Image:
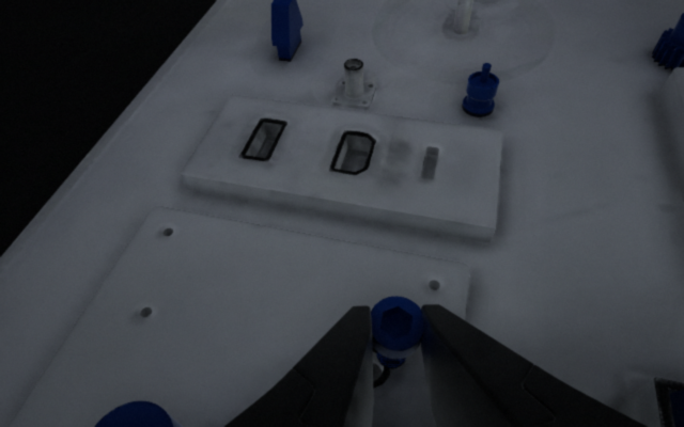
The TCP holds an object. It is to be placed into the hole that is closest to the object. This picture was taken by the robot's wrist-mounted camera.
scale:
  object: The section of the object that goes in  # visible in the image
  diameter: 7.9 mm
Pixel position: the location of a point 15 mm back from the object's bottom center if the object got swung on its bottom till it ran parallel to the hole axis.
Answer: [393, 330]

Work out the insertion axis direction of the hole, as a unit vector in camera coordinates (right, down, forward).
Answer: [0.04, 0.63, 0.78]

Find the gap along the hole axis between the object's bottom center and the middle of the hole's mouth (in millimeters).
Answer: 3 mm

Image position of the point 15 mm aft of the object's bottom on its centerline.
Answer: [394, 338]

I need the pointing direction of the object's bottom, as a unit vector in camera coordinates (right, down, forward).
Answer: [0.05, 0.51, 0.86]

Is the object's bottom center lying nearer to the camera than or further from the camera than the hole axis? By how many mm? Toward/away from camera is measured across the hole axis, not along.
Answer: further, 3 mm

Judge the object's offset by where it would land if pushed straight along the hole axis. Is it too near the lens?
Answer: No

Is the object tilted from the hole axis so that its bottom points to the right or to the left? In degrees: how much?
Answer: left, 1°

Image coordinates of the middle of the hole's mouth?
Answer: [366, 365]

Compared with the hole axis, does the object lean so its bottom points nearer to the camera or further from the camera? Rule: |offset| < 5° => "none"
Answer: further

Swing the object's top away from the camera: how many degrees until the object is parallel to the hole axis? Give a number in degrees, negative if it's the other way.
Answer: 8

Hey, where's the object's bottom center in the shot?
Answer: [391, 354]

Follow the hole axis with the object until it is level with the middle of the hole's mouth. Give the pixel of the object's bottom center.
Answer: [391, 357]
